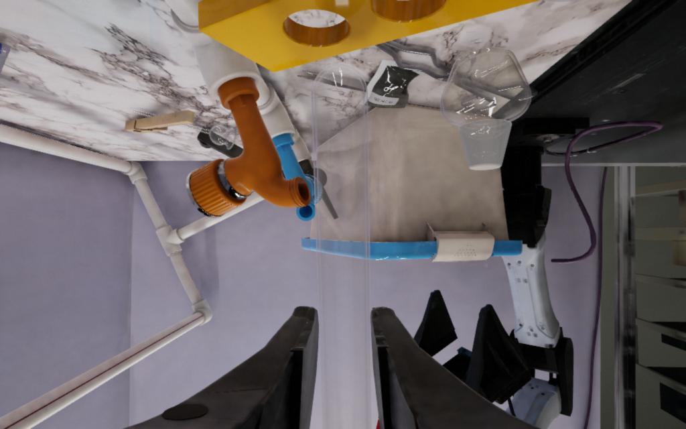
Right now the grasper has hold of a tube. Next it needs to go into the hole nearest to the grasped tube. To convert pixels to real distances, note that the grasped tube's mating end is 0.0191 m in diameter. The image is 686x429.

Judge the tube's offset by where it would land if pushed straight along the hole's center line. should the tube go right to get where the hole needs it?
no
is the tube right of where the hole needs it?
yes
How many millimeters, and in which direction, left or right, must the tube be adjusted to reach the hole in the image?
7.5 mm, left
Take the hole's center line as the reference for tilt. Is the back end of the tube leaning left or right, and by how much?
Right, 2°
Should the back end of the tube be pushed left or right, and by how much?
Left, 2°
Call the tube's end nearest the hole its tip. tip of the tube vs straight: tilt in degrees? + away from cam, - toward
-11°
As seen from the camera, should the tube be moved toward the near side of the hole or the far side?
near
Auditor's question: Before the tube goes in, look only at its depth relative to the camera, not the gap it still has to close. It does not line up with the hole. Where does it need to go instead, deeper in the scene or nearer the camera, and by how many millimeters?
Nearer the camera, 4.7 mm
